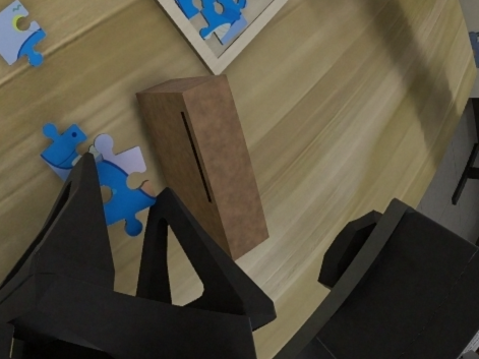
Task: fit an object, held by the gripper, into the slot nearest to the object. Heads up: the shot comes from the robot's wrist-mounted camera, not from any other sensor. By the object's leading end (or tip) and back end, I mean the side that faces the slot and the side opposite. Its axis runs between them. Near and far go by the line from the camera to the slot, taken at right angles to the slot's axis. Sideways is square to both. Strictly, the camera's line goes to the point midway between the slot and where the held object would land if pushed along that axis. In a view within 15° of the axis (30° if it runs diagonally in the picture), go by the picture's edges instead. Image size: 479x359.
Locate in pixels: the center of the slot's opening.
(197, 159)
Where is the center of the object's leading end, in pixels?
(147, 174)
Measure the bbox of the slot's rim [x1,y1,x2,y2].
[180, 111, 212, 203]
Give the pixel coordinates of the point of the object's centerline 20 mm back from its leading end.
(109, 191)
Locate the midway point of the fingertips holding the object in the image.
(123, 179)
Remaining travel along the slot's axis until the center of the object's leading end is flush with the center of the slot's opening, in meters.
0.0309 m
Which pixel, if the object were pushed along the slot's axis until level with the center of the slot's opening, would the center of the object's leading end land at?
(201, 148)
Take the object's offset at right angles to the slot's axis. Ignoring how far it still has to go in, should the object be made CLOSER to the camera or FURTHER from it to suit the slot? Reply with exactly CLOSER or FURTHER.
FURTHER
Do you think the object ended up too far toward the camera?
Yes
